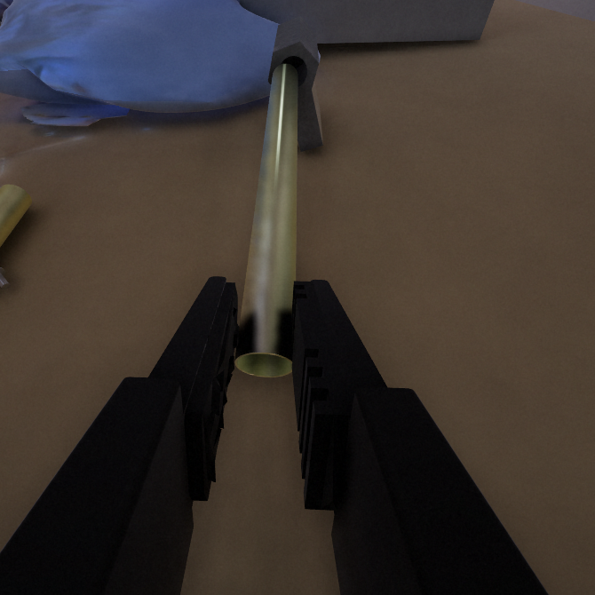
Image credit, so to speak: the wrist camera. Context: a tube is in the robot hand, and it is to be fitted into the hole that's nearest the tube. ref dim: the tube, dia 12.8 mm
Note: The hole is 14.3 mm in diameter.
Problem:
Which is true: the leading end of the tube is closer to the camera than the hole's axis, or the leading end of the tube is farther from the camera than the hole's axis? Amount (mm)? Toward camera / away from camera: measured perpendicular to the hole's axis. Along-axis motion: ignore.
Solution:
1.7 mm farther
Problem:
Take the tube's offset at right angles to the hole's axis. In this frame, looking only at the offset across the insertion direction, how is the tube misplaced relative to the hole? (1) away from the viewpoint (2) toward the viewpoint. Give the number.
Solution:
1
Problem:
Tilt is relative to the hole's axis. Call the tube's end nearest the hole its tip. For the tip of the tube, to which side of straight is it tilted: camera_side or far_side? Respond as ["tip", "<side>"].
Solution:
["tip", "camera_side"]
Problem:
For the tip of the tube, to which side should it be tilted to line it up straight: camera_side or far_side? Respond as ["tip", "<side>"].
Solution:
["tip", "far_side"]
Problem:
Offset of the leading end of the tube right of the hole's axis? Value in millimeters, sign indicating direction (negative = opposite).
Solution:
-3.6
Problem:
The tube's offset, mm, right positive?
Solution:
-3.6 mm
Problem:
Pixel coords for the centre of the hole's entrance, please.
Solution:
x=292, y=72
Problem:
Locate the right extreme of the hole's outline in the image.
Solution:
x=307, y=73
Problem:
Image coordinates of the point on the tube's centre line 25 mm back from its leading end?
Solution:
x=283, y=100
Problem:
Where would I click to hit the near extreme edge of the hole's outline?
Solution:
x=294, y=55
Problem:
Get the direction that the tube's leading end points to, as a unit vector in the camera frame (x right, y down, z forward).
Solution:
[0.08, -0.78, 0.62]
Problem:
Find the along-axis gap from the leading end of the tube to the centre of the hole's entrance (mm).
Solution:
2.3
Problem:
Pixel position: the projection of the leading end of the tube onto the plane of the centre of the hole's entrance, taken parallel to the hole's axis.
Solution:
x=285, y=76
